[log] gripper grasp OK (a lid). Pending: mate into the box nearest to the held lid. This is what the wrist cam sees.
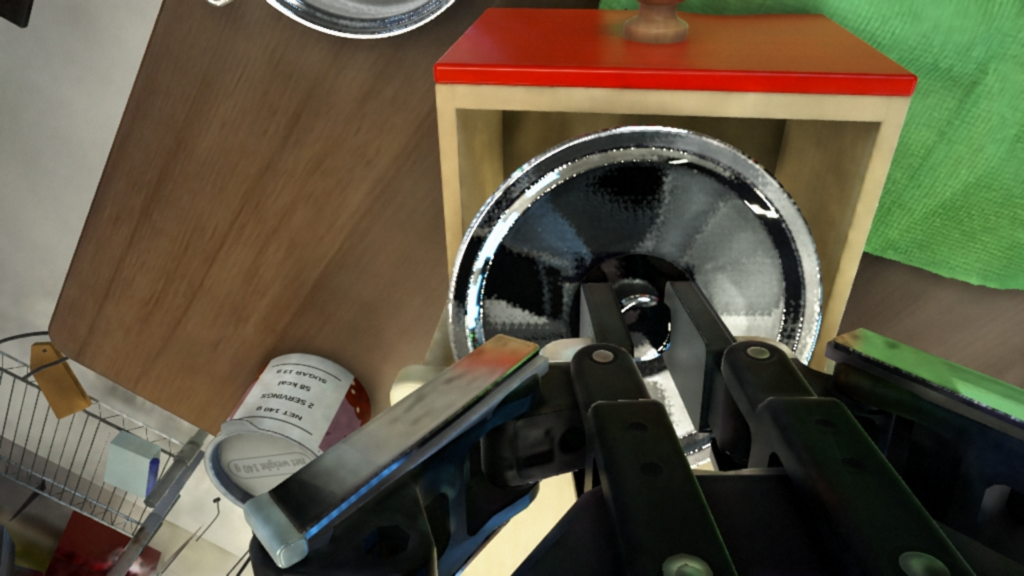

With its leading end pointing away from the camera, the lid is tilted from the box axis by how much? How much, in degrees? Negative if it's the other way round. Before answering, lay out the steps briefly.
Leading end at [632, 313]
10 mm back along its center line: [639, 326]
If it were straight, that would be at [632, 335]
The difference has a component of 8.0 px nearer to the camera
At about 3.17 px/mm, that's 8.0 / 3.17 = 2.5 mm
Its tail end leans asin(2.5 / 10) = 14° that way, so its leading end points further from the camera
Answer: 14
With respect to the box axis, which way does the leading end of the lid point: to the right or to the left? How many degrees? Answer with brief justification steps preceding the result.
Leading end at [632, 313]
10 mm back along its center line: [639, 326]
If it were straight, that would be at [632, 335]
The difference has a component of 6.6 px to the right
At about 4.0 px/mm, that's 6.6 / 4.0 = 1.6 mm
Its tail end leans asin(1.6 / 10) = 9° that way, so its leading end points to the left
Answer: left, 9°
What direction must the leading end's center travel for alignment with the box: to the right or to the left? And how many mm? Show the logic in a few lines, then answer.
Leading end at [632, 313], box at [639, 304]
Gap along the axis ≈ 14.4 mm
Pushed straight in, it lands at [631, 284]
Its miss has a component of 7.1 px to the left
Scale that way ≈ 3.52 px/mm
Offset = 7.1 / 3.52 = 2.0 mm
Answer: right, 2.0 mm
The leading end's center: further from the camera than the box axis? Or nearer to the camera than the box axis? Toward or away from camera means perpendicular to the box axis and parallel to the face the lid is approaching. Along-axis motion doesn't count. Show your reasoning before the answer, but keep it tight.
Leading end at [632, 313], box at [639, 304]
Gap along the axis ≈ 14.4 mm
Pushed straight in, it lands at [631, 284]
Its miss has a component of 20.5 px nearer to the camera
Scale that way ≈ 2.89 px/mm
Offset = 20.5 / 2.89 = 7.1 mm
Answer: nearer
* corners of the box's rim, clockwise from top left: [455, 108], [882, 121], [781, 456], [473, 429]
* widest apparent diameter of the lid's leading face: 322 px
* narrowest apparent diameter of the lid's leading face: 296 px
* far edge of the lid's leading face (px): [645, 452]
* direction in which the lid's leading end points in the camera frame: [0.00, -0.30, 0.96]
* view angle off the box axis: 34°
